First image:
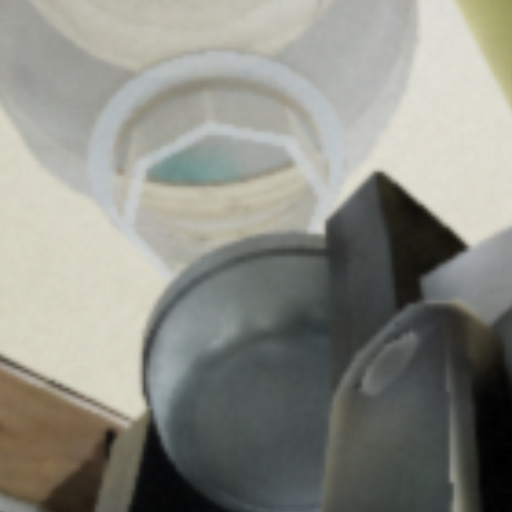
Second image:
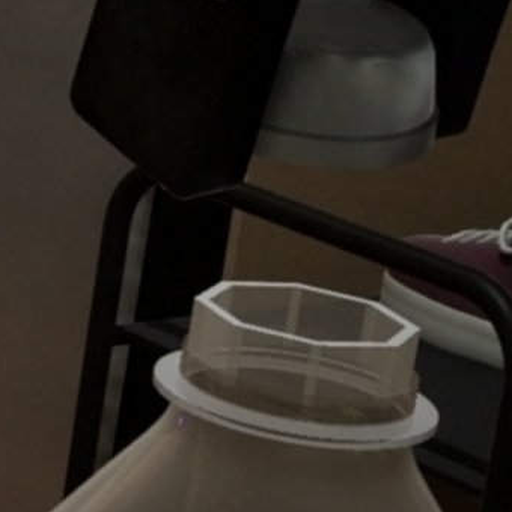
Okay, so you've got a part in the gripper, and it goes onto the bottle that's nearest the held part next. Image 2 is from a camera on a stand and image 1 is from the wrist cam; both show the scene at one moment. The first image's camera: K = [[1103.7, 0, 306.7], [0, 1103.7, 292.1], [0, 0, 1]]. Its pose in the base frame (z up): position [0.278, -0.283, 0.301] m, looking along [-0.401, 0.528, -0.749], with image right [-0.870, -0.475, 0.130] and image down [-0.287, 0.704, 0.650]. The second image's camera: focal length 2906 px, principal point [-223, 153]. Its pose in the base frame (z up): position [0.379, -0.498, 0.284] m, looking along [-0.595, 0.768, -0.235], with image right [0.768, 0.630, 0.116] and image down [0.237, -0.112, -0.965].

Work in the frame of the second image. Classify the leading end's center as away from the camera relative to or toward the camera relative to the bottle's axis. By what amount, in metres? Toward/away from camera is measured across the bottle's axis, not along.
away, 0.003 m
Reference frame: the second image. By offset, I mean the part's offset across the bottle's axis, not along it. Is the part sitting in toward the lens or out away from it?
out
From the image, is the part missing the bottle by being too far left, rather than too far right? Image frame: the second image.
Yes
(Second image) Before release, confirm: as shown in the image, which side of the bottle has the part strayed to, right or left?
Left
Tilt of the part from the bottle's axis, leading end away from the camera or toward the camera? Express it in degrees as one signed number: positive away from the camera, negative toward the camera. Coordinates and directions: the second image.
10
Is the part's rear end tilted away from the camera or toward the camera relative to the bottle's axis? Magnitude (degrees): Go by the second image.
toward, 10°
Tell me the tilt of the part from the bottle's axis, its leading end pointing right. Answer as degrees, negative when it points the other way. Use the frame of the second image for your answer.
-1
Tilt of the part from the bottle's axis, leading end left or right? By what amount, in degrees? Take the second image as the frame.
left, 1°
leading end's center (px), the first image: [286, 357]
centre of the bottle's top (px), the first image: [226, 212]
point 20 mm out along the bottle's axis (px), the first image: [241, 329]
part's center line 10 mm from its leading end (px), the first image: [296, 415]
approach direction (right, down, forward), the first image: [-0.13, -0.65, 0.75]
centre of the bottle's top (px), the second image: [307, 312]
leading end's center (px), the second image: [297, 114]
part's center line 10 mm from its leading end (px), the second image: [312, 29]
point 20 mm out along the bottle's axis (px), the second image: [336, 136]
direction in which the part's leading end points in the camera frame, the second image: [-0.10, 0.91, 0.40]
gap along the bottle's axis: 0.021 m
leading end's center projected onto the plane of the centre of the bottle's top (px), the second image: [267, 297]
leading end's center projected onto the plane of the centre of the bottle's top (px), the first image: [265, 233]
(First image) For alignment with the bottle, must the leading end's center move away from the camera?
no
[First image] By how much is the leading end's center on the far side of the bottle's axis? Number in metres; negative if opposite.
0.004
